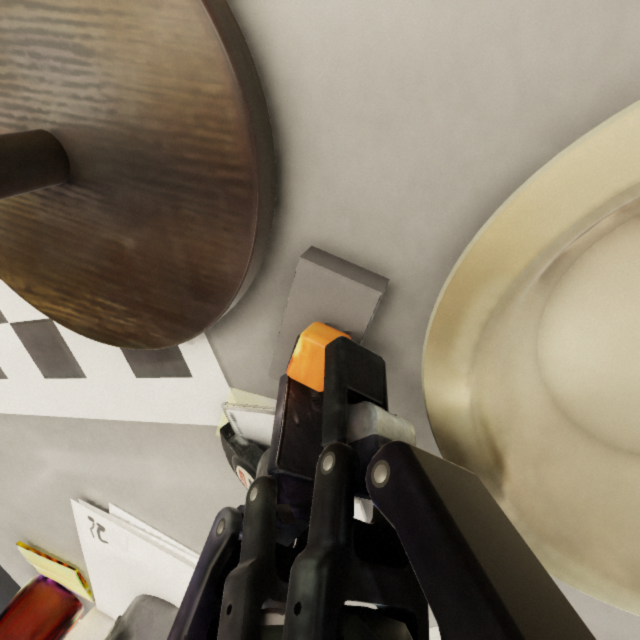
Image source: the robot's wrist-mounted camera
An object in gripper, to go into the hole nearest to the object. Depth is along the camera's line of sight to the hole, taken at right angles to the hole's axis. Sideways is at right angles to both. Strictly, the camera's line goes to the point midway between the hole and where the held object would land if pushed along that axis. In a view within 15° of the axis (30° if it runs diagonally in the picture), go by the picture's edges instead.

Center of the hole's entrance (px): (312, 361)
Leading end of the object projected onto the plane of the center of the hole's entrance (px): (328, 345)
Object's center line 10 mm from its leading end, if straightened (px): (315, 364)
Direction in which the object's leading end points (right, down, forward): [0.45, -0.35, 0.82]

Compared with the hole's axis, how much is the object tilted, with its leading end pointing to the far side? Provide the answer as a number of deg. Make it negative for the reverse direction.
4.1

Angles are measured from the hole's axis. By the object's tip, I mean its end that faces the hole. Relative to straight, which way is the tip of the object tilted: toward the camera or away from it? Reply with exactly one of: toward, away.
away
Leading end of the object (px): (325, 348)

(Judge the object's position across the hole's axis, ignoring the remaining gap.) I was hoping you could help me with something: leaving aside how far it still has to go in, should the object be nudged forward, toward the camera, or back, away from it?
back

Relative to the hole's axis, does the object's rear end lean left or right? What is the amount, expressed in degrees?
Left, 8.7 degrees
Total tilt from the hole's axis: 9.6 degrees
